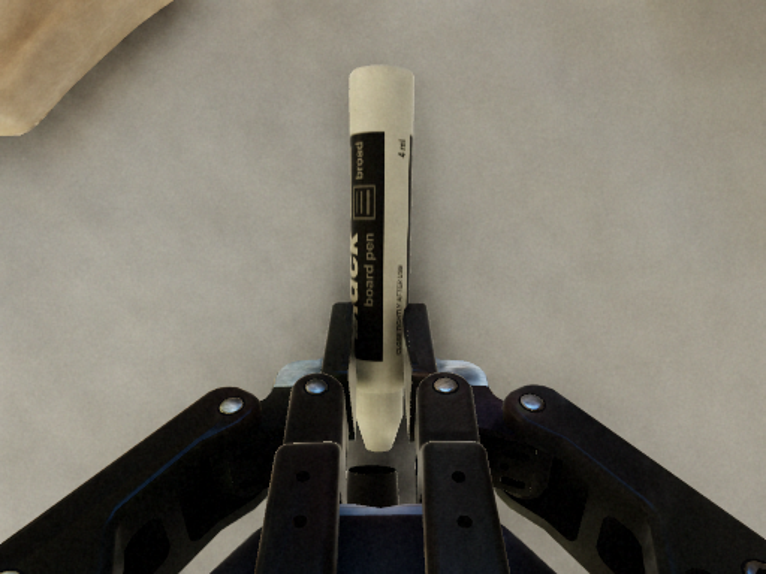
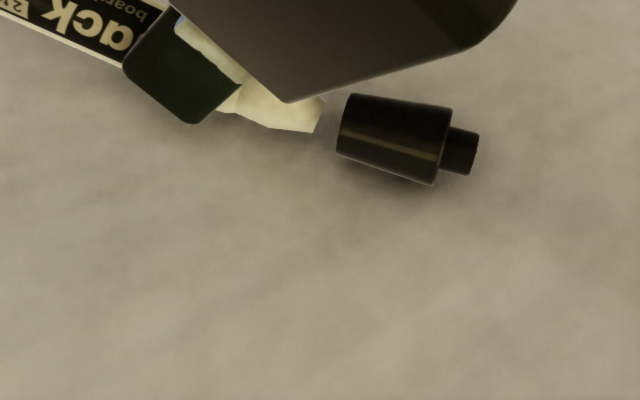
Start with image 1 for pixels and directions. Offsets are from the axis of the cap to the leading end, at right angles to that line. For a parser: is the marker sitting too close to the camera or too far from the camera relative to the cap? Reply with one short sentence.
It is too far from the camera.
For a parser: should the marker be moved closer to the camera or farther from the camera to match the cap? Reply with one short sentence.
It should be moved closer to the camera.
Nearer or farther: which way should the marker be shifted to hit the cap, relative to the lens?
Nearer
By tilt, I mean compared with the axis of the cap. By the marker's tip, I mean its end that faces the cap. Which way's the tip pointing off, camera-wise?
Away from the camera.
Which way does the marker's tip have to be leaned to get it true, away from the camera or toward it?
Toward
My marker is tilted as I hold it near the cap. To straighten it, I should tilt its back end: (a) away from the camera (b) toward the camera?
a
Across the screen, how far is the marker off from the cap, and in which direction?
2 mm to the right
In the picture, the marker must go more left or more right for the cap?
More left
